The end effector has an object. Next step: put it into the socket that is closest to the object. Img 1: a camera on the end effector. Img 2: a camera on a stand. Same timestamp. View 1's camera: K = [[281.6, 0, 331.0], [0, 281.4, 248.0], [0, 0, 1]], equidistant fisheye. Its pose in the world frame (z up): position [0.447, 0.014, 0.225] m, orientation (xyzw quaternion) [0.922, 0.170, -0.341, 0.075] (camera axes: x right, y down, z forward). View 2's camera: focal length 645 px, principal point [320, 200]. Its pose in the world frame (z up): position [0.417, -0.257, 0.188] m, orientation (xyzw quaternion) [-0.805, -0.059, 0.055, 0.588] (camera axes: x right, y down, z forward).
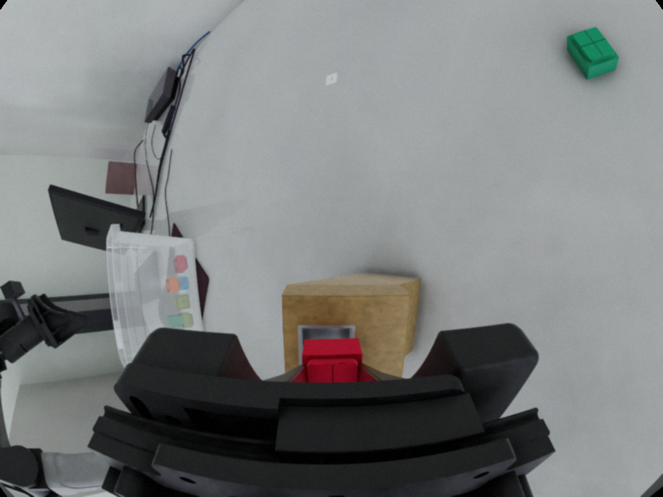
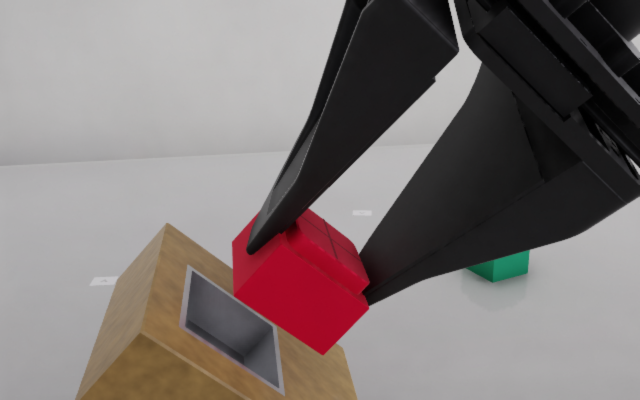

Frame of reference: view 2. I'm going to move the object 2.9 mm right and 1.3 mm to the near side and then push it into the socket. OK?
Not yet. That move goes the wrong way. Move the object 2.9 mm left and 1.3 mm to the near side. Then slide it straight in.

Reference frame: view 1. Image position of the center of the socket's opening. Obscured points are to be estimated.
[326, 350]

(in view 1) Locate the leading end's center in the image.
[331, 361]

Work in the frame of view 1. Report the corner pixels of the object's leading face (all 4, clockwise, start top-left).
[304, 339], [358, 337], [357, 381], [307, 382]

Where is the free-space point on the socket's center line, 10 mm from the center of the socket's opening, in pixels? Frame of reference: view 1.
[326, 357]

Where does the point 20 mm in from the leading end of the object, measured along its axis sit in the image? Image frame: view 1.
[332, 380]

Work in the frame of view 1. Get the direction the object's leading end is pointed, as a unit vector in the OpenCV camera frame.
[-0.02, -0.14, 0.99]

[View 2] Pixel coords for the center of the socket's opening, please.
[233, 326]

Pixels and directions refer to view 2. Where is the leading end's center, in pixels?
[275, 296]

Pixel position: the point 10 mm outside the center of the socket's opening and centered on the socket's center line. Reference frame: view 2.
[255, 302]

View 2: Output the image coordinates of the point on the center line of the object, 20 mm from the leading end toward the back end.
[320, 247]

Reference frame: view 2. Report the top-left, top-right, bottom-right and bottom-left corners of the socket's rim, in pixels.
[192, 270], [272, 326], [279, 388], [185, 326]

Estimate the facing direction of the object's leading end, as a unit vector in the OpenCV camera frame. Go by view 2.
[-0.66, 0.72, 0.21]

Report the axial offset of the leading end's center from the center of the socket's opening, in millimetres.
15.1 mm

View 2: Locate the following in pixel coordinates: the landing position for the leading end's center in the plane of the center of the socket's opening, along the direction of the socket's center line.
[241, 332]

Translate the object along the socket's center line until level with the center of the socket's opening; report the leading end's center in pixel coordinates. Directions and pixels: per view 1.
[331, 350]

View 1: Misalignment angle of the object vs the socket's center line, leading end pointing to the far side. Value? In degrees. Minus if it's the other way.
-1

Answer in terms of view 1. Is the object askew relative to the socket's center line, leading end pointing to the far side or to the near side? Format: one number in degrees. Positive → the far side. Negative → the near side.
-1

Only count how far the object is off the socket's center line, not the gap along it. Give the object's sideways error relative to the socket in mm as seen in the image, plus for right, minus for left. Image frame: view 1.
+3.1 mm

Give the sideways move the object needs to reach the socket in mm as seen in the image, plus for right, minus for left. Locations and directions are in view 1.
-3.1 mm
